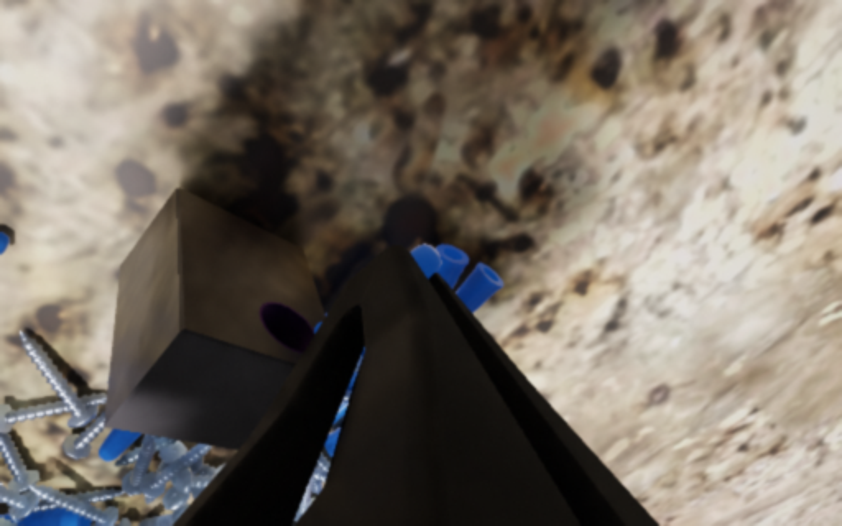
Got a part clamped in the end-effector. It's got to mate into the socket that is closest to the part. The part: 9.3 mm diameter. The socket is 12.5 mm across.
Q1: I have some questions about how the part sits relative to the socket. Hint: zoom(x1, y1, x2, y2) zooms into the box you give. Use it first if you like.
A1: zoom(210, 210, 480, 480)
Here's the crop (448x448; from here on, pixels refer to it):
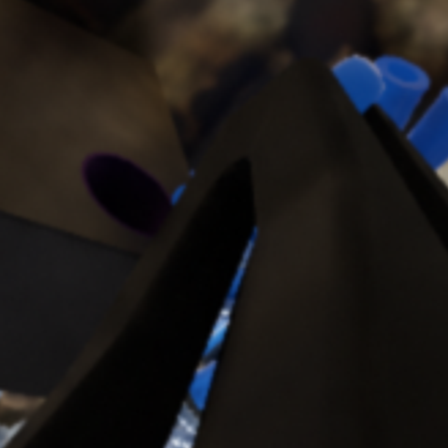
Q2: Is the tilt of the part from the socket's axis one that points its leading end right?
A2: No
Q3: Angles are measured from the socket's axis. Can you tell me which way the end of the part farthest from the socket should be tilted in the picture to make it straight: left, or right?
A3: Left
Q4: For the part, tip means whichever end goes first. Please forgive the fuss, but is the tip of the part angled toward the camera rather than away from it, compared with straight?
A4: No
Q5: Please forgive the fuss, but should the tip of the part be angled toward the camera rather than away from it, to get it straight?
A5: Yes
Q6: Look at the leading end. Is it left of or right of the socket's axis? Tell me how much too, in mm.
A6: Right, 8.3 mm
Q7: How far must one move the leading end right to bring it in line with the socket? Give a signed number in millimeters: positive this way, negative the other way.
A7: -8.3
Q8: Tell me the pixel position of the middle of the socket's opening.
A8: (131, 193)
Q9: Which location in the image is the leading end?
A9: (202, 219)
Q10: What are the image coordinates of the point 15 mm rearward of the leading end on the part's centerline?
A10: (290, 142)
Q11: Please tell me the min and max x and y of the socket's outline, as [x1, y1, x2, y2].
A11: [85, 155, 174, 234]
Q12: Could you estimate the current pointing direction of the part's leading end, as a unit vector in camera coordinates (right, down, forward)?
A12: [-0.71, 0.63, 0.30]
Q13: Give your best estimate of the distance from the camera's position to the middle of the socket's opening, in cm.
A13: 10.7 cm
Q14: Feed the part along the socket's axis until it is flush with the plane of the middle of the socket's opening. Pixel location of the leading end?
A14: (187, 236)
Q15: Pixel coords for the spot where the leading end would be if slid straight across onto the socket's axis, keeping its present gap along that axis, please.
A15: (146, 176)
